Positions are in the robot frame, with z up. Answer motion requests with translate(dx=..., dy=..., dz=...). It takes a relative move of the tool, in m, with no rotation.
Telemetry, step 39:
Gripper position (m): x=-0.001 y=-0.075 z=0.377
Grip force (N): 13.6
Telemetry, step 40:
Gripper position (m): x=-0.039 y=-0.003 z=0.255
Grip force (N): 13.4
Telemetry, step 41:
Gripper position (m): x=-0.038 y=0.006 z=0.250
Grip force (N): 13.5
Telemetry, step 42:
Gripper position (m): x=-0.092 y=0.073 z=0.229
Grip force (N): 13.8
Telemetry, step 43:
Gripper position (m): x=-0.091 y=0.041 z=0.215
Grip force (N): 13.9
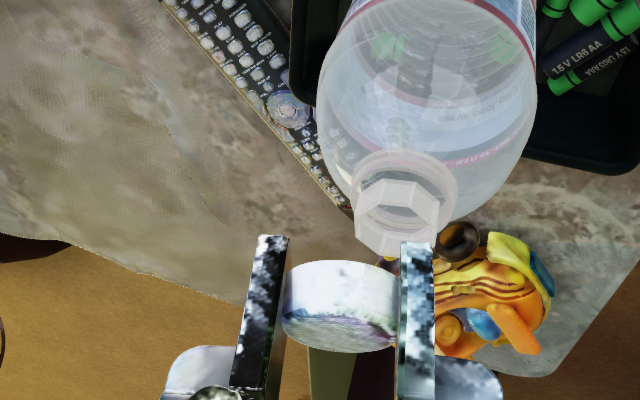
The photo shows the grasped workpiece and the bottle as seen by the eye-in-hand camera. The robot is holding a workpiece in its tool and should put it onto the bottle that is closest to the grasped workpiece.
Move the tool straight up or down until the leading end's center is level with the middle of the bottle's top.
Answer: translate(dx=0.000, dy=0.000, dz=-0.024)

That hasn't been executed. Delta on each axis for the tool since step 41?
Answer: x=-0.053 y=0.035 z=-0.035

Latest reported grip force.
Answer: 13.9 N

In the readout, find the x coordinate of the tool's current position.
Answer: -0.091
